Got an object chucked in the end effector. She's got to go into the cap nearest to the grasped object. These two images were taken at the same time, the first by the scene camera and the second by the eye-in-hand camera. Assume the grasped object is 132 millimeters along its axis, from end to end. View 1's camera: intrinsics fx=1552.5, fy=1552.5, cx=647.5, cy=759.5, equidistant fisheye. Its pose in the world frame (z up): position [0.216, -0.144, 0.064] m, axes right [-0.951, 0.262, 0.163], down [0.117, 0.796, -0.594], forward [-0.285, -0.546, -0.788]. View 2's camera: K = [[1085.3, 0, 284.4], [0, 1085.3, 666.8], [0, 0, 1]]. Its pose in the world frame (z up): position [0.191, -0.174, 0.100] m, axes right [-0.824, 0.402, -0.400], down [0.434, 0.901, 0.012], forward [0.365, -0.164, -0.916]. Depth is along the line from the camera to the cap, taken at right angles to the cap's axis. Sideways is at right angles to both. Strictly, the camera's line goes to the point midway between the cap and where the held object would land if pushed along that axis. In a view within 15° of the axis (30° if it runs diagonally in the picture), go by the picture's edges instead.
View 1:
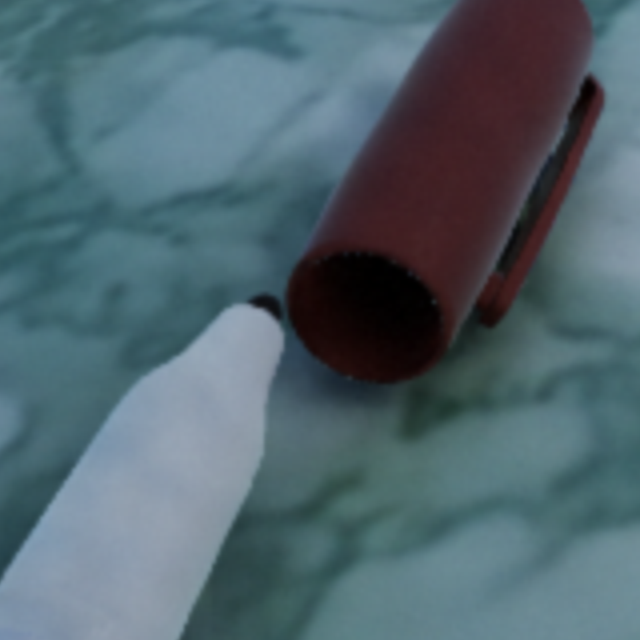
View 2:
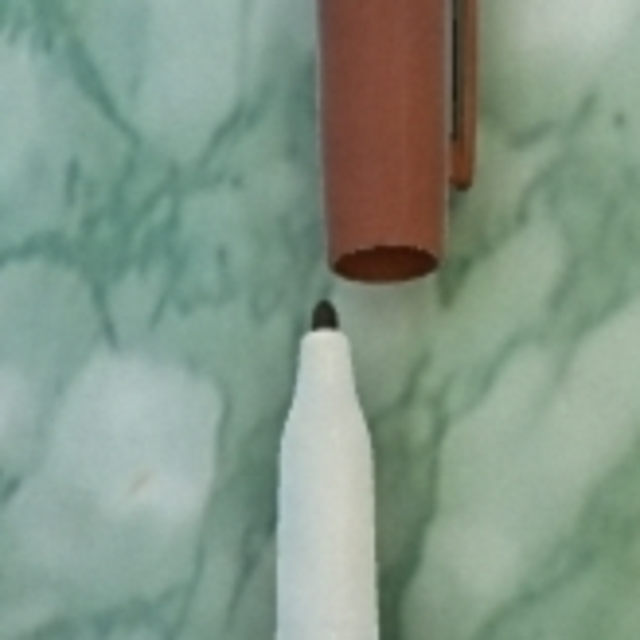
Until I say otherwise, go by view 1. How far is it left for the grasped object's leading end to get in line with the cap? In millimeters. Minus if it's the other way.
-5.5

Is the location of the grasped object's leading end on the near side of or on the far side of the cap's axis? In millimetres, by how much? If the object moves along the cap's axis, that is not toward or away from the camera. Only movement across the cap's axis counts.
Near side, 0.3 mm

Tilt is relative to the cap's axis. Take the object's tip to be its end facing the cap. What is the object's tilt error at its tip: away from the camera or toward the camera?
The tip is off by 3° away from the camera.

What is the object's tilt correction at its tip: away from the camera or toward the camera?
The tip needs 3° toward the camera.
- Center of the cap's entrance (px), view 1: (366, 317)
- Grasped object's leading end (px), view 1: (271, 300)
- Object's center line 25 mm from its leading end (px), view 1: (101, 589)
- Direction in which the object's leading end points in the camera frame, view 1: [0.15, -0.75, 0.65]
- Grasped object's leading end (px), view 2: (324, 300)
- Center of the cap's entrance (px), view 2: (385, 265)
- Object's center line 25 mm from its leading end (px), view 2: (326, 579)
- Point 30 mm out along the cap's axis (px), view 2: (389, 602)
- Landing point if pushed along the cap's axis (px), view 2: (324, 265)
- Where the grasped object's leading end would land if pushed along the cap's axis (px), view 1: (289, 271)
